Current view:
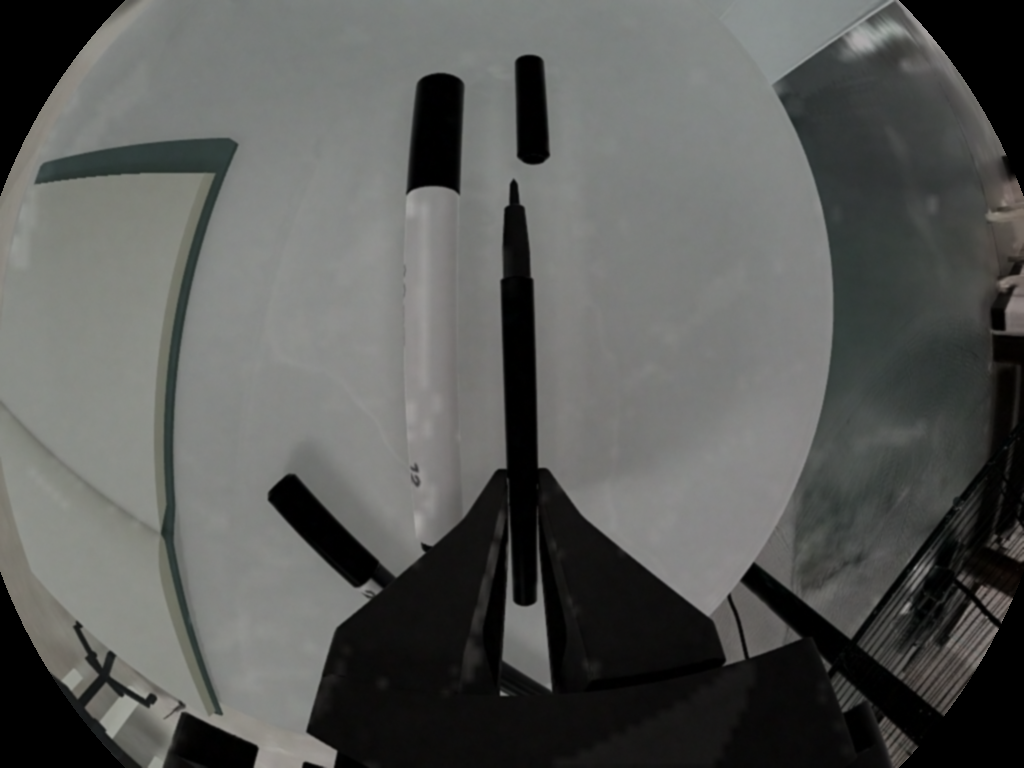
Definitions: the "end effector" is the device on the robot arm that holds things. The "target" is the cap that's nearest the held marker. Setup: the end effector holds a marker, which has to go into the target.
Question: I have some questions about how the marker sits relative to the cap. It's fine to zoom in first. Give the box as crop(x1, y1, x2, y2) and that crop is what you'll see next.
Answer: crop(420, 100, 590, 270)
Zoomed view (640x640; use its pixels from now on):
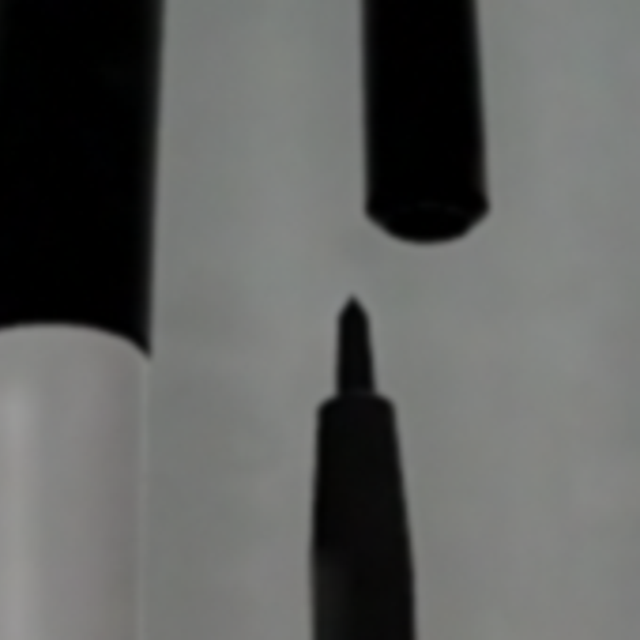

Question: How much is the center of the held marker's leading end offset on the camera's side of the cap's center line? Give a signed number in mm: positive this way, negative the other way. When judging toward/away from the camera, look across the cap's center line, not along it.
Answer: 0.8

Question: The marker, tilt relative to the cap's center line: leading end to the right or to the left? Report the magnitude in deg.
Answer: Left, 1°
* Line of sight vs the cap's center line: 62°
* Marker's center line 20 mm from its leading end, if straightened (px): (356, 527)
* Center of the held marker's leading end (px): (352, 294)
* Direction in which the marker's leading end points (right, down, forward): [-0.03, -0.99, -0.12]
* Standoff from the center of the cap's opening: 6.9 mm
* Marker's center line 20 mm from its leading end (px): (360, 527)
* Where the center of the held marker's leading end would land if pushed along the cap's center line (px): (351, 221)
